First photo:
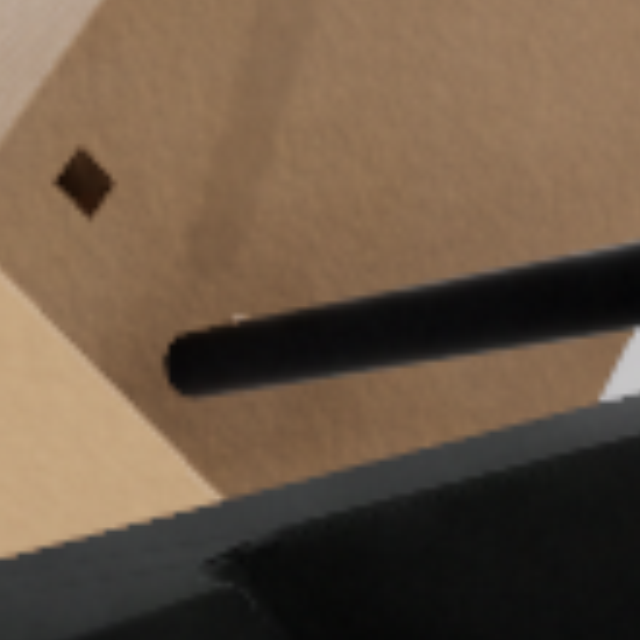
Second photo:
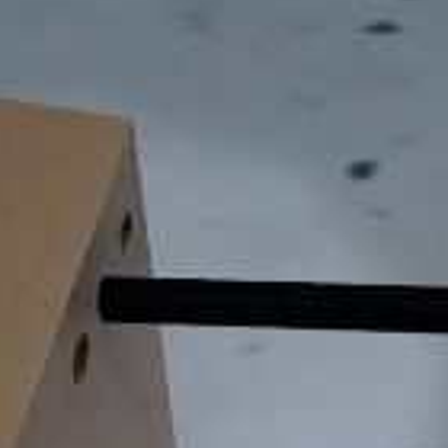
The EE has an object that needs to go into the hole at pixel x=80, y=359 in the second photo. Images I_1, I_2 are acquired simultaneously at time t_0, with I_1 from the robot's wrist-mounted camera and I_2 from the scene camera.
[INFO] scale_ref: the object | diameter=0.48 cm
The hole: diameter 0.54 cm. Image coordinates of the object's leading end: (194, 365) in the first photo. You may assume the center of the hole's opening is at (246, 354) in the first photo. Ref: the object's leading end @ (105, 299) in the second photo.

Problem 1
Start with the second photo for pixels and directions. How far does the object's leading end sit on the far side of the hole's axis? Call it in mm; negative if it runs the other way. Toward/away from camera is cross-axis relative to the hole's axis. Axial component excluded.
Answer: -1.9
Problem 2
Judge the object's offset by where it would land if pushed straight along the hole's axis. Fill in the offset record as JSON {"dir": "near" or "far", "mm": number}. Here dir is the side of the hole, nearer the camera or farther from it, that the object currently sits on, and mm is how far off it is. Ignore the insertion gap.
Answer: {"dir": "near", "mm": 1.9}
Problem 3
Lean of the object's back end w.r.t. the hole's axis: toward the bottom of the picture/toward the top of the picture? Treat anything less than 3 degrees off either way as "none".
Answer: up
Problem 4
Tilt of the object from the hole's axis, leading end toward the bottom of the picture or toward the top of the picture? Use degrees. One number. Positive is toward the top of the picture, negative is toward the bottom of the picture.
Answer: -7
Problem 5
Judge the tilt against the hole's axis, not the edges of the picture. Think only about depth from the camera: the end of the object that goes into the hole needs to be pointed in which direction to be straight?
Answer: Toward the camera
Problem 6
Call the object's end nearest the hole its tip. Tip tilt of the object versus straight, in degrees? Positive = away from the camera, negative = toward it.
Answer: +5°
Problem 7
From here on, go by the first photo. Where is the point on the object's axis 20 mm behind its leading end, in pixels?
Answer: (356, 336)
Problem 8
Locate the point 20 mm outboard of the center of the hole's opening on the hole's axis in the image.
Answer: (437, 302)
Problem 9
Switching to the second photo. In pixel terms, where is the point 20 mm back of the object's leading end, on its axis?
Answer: (292, 305)
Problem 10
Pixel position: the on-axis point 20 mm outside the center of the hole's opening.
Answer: (266, 391)
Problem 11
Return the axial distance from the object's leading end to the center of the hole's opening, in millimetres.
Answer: 2.1
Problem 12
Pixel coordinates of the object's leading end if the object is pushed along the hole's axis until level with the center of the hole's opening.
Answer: (85, 296)
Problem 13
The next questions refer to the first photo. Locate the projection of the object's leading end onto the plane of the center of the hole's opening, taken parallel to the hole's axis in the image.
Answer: (175, 370)
